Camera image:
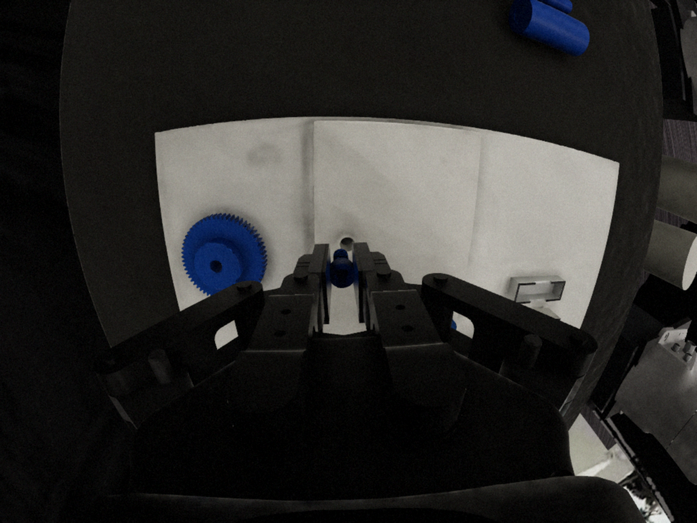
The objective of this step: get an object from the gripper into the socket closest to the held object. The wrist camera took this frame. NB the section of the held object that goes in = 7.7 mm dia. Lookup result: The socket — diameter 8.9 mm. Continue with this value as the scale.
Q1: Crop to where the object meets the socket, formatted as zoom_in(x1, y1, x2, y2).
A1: zoom_in(290, 220, 390, 320)
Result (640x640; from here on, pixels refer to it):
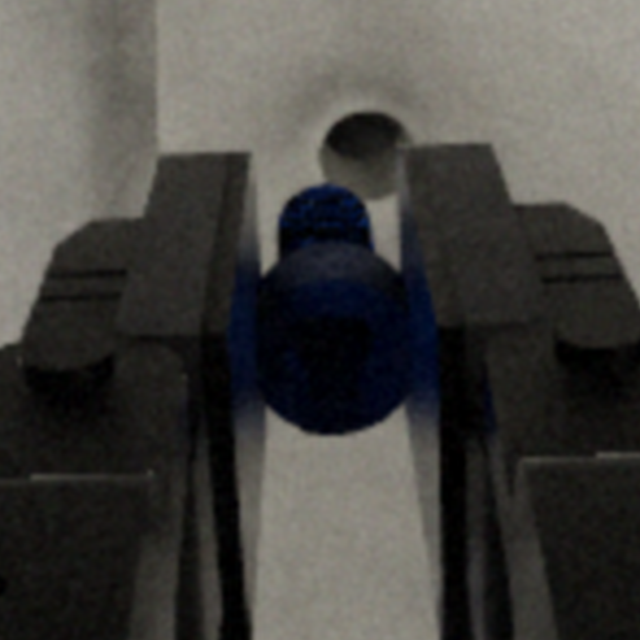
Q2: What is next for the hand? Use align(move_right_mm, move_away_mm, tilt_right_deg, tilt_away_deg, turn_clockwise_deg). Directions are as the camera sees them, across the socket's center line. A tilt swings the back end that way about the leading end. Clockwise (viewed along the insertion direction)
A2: align(4.7, 3.4, 0, -1, 0)
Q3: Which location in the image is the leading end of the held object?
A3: [323, 227]
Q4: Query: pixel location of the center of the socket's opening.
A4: [367, 157]
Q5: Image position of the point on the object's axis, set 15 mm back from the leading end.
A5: [329, 297]
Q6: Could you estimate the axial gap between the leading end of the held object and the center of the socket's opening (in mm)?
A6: 27.5
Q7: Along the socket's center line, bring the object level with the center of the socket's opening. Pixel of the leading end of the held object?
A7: [314, 130]
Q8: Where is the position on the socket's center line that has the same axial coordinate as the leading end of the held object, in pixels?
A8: [384, 258]
